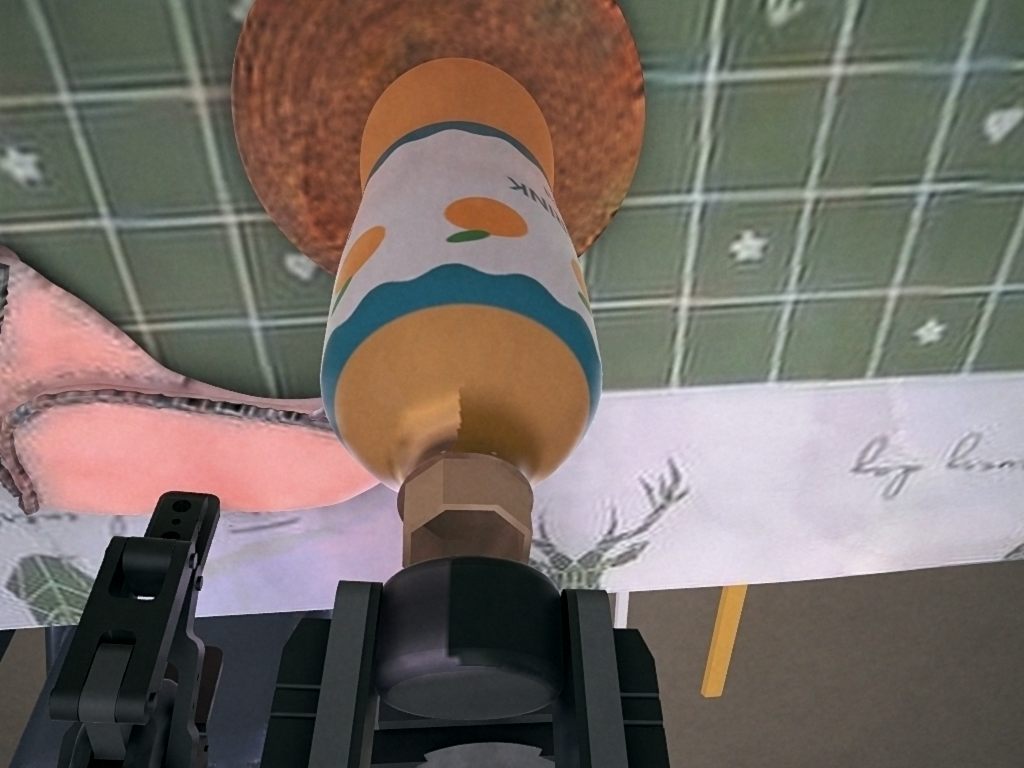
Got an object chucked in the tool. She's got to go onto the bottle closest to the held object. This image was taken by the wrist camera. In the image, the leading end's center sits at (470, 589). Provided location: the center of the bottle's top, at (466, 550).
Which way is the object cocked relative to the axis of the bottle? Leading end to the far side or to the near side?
Near side
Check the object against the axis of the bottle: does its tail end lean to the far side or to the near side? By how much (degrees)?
Far side, 15.4°
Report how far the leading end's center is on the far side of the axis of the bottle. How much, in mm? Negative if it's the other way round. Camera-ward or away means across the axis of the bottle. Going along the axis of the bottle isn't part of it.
-2.8
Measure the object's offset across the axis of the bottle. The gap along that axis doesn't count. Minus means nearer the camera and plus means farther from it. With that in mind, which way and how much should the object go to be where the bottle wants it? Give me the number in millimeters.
+2.8 mm
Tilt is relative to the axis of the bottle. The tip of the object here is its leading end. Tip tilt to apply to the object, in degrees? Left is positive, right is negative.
+2.3°
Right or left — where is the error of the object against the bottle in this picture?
Right
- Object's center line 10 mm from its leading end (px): (469, 648)
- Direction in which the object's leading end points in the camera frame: [-0.01, -0.80, 0.61]
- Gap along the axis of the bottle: 11.0 mm
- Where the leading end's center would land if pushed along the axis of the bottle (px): (469, 539)
